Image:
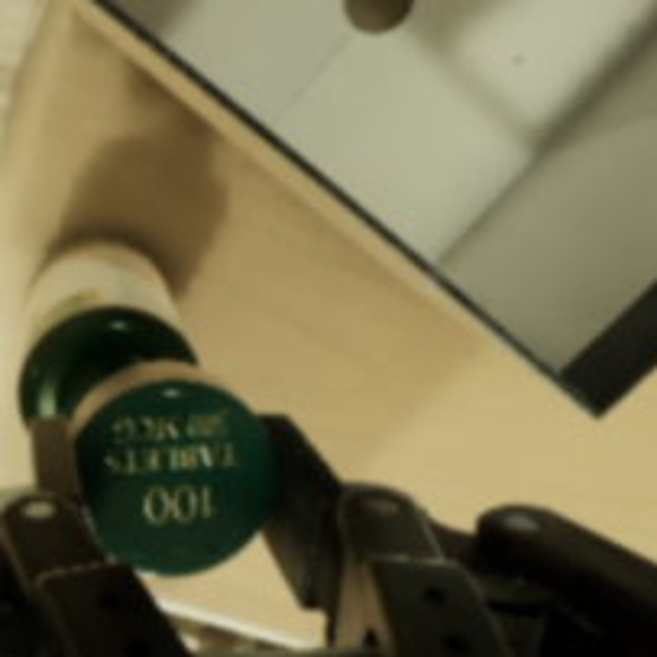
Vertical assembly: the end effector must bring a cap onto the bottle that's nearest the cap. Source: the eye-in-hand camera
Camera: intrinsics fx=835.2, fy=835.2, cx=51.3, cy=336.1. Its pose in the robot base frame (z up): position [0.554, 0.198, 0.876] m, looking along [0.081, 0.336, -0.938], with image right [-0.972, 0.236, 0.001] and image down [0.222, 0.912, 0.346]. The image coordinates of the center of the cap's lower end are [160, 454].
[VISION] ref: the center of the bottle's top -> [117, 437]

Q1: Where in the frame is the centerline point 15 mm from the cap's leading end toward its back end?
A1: [172, 485]
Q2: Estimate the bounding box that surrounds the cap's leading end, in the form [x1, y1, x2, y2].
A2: [63, 361, 257, 542]
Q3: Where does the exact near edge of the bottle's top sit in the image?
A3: [105, 380]
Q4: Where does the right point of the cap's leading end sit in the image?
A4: [256, 433]
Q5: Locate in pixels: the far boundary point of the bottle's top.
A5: [129, 492]
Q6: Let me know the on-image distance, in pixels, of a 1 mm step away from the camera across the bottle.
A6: 3.7
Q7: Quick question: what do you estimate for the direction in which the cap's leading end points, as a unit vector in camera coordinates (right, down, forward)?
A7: [-0.02, -0.25, 0.97]
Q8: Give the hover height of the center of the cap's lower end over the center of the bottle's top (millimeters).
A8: 32.2 mm
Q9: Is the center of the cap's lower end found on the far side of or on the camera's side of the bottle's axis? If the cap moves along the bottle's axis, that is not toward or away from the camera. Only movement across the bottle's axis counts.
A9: Camera's side
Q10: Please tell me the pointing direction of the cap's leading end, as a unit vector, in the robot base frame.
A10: [0.04, 0.10, -0.99]
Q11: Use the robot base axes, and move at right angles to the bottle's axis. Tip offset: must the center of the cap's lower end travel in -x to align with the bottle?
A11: No
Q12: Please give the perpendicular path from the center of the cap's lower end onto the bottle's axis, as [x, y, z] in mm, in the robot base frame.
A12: [8.8, 11.1, 0.0]
